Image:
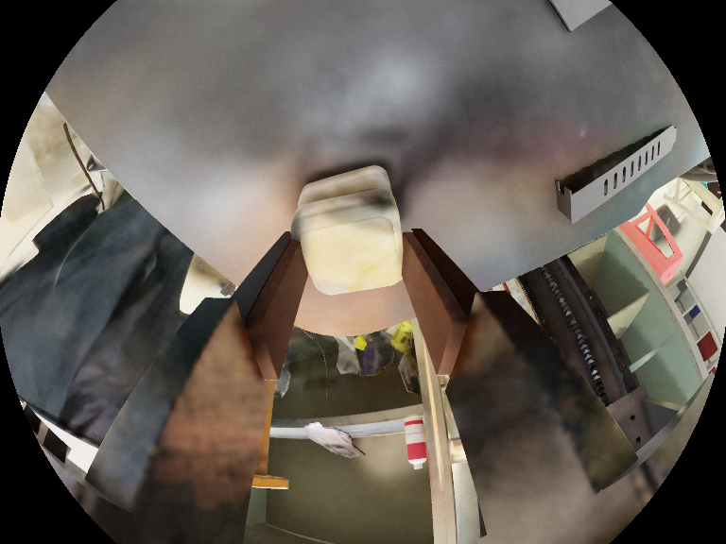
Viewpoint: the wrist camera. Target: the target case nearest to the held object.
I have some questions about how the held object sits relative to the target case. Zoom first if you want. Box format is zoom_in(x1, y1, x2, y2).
zoom_in(290, 140, 450, 300)
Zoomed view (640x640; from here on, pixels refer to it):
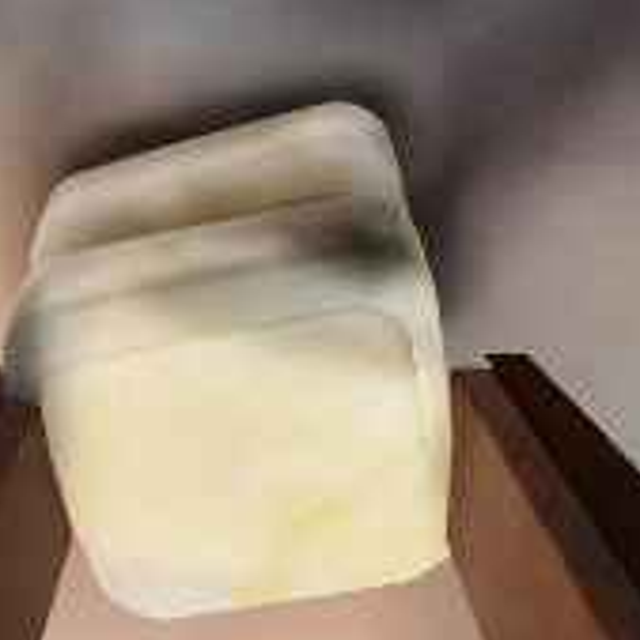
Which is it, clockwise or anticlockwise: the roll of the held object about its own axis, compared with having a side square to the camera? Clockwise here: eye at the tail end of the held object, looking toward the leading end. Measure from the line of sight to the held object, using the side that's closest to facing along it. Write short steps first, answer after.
Across its leading end, its midline runs from [68, 420] to [434, 350]
Square to the camera, that would run from [59, 388] to [434, 384]
So it's rolled about 12° anticlockwise
Answer: anticlockwise
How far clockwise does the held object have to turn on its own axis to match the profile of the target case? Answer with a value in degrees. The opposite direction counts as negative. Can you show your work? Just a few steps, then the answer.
Across its leading end, its midline runs from [68, 420] to [434, 350]
Matched to the target case, that would run from [72, 429] to [432, 341]
So it's rolled about 4° clockwise
Answer: -4
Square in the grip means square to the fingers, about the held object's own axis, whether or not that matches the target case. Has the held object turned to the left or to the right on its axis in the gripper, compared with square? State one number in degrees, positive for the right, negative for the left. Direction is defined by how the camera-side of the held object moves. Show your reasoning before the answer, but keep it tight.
Across its leading end, its midline runs from [68, 420] to [434, 350]
Square in the fingers, that would run from [59, 390] to [434, 382]
So it's rolled about 12° to the left
Answer: -12
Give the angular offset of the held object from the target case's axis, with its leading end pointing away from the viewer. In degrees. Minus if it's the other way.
3
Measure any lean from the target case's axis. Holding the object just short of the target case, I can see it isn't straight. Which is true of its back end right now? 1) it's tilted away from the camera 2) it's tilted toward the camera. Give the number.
2
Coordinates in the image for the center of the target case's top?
[248, 356]
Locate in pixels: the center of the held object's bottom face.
[246, 384]
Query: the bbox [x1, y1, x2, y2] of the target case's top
[31, 173, 438, 502]
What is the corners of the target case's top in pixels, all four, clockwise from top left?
[31, 264], [375, 173], [438, 441], [151, 502]
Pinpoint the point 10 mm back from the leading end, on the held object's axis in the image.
[247, 456]
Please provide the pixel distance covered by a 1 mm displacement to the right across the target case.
11.1
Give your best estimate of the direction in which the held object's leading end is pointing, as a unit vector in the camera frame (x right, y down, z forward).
[-0.04, -0.69, 0.72]
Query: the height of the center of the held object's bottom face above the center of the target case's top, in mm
3.4 mm
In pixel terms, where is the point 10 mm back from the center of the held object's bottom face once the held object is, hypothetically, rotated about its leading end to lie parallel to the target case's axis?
[246, 461]
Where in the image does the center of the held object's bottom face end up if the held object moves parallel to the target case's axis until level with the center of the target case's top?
[246, 361]
